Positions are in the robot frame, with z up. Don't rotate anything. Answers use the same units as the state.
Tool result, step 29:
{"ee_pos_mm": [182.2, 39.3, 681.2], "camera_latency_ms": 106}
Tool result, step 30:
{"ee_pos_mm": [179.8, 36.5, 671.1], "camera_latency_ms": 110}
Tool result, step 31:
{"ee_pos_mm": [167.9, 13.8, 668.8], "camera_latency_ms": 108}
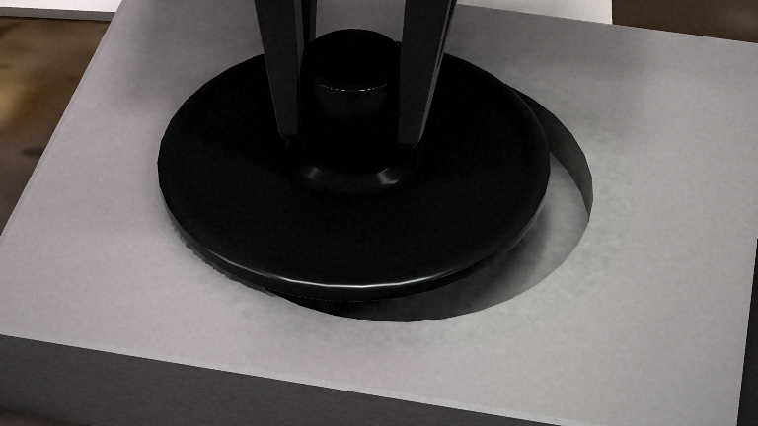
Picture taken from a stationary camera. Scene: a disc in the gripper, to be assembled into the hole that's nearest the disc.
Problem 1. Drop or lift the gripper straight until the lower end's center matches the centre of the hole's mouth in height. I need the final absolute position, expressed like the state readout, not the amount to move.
[167.9, 13.8, 668.1]
